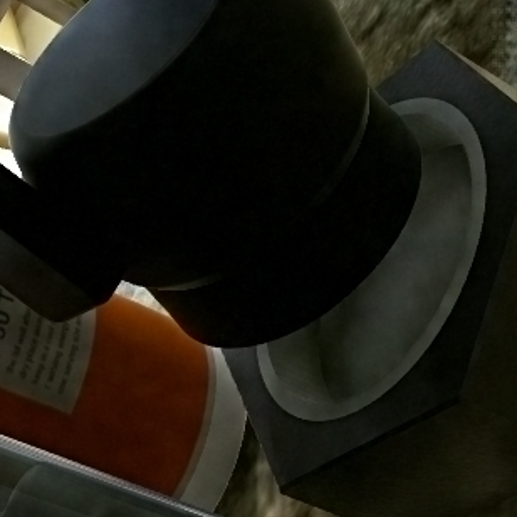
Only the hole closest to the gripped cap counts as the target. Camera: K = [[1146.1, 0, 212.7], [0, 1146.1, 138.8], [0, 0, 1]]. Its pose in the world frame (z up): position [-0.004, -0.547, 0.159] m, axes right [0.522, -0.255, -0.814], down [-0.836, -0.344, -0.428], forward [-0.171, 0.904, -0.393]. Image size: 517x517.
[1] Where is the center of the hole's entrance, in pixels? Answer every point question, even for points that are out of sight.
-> (359, 252)
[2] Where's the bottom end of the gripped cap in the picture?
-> (290, 222)
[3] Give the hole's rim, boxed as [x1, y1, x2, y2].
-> [265, 114, 471, 402]
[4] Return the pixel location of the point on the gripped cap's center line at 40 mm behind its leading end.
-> (129, 47)
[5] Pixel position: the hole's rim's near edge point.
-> (445, 295)
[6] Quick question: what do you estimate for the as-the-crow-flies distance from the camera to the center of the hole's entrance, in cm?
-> 18.4 cm
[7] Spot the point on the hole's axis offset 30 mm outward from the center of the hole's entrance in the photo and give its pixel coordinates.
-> (205, 174)
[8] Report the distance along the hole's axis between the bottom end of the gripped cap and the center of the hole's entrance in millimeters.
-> 12 mm
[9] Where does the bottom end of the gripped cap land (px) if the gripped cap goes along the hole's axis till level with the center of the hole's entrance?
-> (348, 251)
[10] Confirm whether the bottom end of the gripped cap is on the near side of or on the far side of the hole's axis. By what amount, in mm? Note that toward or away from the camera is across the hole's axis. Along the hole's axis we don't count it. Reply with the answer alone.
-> Far side, 3 mm
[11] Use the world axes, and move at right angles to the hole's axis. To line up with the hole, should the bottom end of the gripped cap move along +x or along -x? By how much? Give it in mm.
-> +x, 1 mm
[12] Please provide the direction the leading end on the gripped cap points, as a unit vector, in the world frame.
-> [-0.31, 0.04, -0.95]
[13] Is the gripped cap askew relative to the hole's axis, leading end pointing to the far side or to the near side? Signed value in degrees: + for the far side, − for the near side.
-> 7
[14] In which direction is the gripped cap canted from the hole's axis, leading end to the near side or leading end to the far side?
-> Far side
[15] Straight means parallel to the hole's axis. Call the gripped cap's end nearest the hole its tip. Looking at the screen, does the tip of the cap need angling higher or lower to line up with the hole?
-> Higher
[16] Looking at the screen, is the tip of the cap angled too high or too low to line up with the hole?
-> Too low
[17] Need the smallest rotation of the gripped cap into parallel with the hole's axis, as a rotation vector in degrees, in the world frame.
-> [-2, -18, 0]
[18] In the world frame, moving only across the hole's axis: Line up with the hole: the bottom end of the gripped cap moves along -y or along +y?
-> -y
